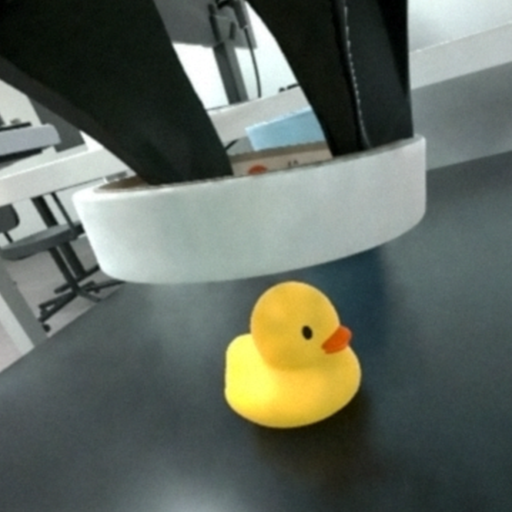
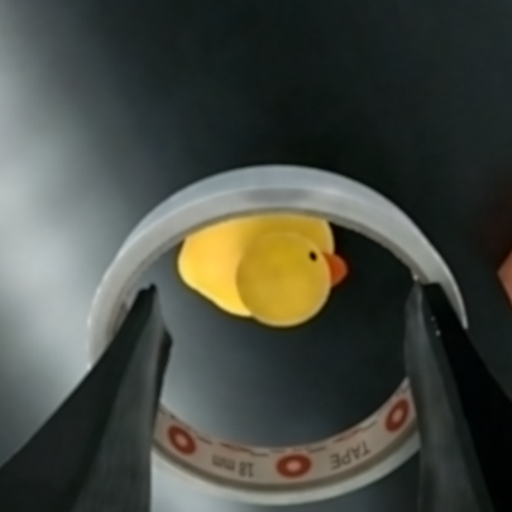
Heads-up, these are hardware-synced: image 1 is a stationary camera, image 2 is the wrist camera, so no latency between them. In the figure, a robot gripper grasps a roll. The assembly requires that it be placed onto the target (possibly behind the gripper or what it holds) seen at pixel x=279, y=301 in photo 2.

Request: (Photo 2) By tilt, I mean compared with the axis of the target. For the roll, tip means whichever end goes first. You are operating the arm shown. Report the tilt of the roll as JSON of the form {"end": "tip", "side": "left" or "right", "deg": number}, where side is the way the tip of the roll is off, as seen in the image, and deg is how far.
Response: {"end": "tip", "side": "left", "deg": 4}

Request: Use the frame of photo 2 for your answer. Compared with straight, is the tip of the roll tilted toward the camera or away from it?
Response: The tip is tilted 5° away from the camera.
